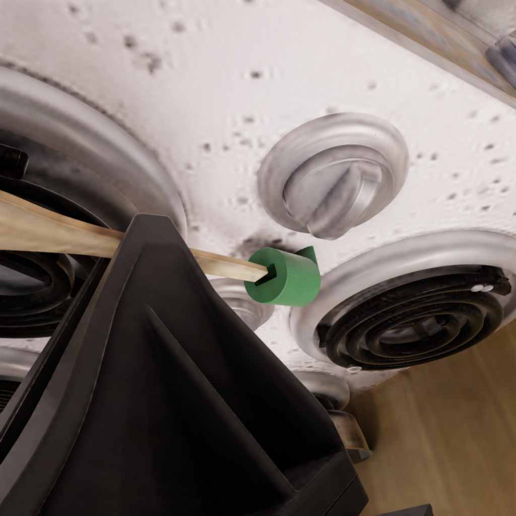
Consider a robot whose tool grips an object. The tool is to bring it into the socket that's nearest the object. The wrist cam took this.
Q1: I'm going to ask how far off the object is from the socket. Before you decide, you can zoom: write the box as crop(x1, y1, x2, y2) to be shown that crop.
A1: crop(190, 210, 290, 310)
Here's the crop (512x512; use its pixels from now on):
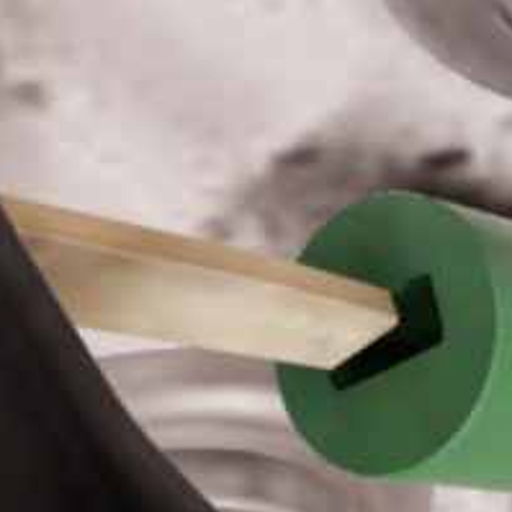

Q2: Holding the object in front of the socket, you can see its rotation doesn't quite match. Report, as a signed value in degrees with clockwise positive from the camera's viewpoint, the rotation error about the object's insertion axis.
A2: -8 degrees

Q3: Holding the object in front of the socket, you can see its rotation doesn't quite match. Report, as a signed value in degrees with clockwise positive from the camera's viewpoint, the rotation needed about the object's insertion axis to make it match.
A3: +8 degrees
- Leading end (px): [358, 331]
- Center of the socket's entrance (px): [380, 333]
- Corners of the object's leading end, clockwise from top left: [316, 340], [389, 289], [401, 321], [327, 372]
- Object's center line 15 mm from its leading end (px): [223, 303]
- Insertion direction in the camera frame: [0.63, 0.15, 0.76]
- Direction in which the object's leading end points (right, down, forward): [0.62, 0.16, 0.77]
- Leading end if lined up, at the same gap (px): [356, 328]
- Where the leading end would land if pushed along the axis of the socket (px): [382, 335]
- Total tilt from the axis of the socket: 0°
